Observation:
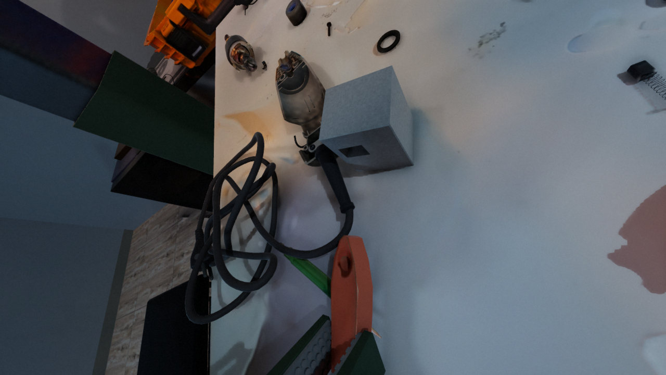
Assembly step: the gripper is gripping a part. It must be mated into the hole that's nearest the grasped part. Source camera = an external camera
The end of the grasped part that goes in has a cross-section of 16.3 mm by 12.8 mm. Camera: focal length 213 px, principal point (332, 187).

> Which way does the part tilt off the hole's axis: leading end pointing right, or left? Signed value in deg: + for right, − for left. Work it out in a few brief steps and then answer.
Leading end at (352, 235)
50 mm back along its center line: (348, 329)
If it were straight, that would be at (344, 332)
The difference has a component of 3.8 px right
At about 1.88 px/mm, that's 3.8 / 1.88 = 2.0 mm
Its back end leans asin(2.0 / 50) = 2° that way, so its leading end points left
Final answer: -2
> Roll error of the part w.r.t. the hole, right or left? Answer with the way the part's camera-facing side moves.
left
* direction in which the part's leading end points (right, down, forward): [0.06, -0.98, 0.20]
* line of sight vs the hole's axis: 64°
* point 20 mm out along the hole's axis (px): (351, 179)
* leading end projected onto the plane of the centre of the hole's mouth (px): (359, 150)
